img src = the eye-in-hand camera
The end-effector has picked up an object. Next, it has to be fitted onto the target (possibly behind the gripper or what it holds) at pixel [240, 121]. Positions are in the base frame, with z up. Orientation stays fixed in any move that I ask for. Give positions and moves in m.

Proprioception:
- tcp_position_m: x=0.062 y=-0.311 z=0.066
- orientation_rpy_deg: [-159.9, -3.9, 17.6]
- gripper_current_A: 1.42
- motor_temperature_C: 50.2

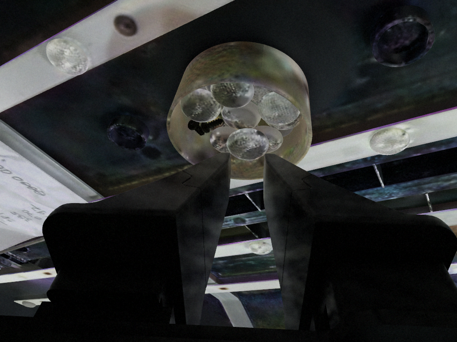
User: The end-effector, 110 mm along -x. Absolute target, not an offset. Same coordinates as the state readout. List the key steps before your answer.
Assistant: Now at x=0.062 y=-0.311 z=0.066
Move by x=-0.110 y=0.000 z=0.000
x: 0.062 - 0.110 = -0.048
y: -0.311 + 0.000 = -0.311
z: 0.066 + 0.000 = 0.066
=> x=-0.048 y=-0.311 z=0.066
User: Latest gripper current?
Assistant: 1.42 A
